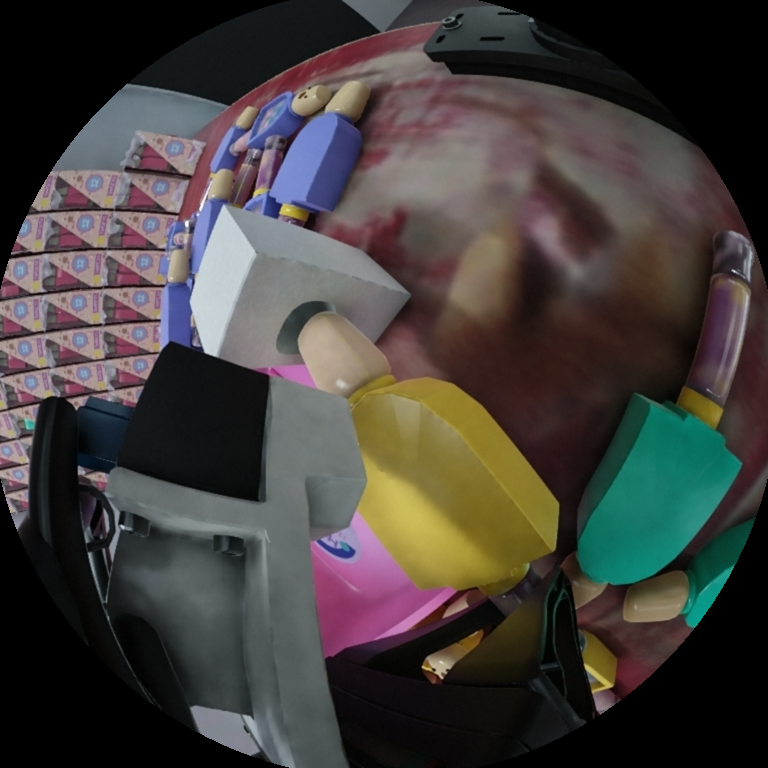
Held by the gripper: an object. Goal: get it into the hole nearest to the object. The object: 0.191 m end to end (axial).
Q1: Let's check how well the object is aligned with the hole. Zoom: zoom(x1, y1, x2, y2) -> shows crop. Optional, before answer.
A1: zoom(140, 290, 420, 570)
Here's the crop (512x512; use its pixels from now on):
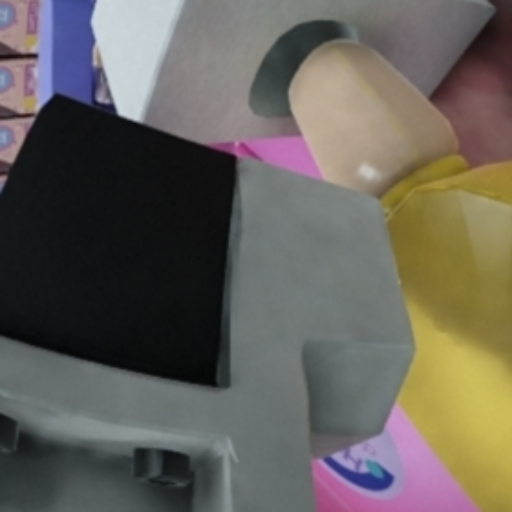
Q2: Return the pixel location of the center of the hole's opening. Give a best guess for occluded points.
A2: (303, 71)
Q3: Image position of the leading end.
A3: (323, 68)
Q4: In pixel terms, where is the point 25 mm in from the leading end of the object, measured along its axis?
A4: (384, 152)
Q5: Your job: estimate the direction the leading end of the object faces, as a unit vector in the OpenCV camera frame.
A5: [-0.59, -0.77, 0.25]
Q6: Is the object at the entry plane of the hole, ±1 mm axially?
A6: Yes
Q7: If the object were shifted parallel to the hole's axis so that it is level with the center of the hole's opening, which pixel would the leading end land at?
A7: (321, 65)
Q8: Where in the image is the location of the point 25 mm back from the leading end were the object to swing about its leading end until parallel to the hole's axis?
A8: (383, 148)
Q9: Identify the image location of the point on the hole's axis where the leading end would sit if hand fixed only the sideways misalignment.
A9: (305, 74)
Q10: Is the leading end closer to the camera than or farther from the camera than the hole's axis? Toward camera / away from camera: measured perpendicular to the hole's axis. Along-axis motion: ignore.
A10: Farther
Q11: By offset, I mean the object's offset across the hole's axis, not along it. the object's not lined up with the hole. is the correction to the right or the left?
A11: to the left
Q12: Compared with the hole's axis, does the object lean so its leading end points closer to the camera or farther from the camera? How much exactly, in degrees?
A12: 4° closer
